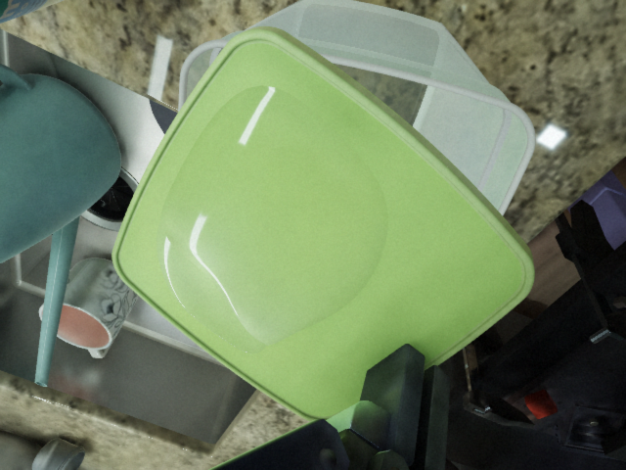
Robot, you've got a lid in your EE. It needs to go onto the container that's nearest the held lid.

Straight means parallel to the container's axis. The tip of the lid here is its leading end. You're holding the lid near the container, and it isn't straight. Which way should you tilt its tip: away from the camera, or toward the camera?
toward
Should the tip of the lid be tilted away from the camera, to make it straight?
No
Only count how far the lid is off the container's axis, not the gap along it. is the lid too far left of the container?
yes
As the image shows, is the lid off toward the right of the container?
No
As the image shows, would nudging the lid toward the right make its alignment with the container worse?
No
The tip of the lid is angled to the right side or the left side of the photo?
It is angled to the right side.
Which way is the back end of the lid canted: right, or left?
It's canted left.
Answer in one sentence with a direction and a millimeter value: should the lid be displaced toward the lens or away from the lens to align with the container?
It should be displaced 6.6 mm toward the lens.
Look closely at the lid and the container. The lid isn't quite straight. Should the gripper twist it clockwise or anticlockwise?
anticlockwise
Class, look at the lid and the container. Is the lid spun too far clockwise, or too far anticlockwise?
clockwise
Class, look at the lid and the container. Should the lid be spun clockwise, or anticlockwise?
anticlockwise
